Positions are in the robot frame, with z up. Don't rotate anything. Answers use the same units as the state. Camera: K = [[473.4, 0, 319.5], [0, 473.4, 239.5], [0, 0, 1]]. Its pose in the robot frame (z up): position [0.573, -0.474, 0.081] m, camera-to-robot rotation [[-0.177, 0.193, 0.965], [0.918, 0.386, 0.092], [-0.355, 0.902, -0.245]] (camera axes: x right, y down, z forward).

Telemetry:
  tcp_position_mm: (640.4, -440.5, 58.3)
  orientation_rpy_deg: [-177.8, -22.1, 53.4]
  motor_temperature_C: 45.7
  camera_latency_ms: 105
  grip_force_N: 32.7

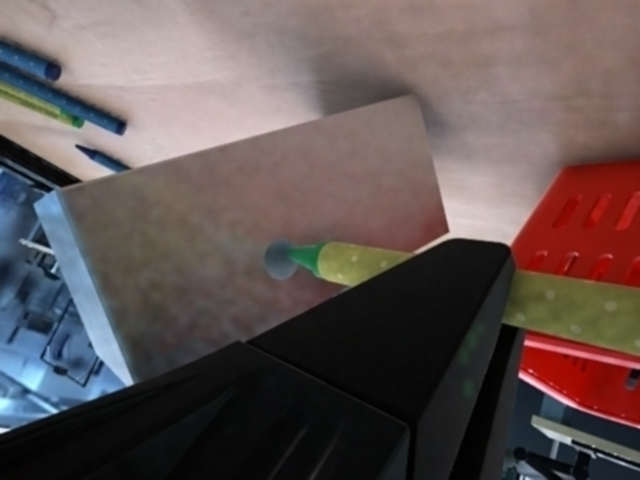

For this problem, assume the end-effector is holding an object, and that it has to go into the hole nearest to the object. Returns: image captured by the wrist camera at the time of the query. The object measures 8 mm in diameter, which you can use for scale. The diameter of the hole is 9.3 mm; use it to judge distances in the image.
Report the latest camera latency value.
105 ms
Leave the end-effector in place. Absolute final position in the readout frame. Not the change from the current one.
(640.4, -440.5, 58.3)
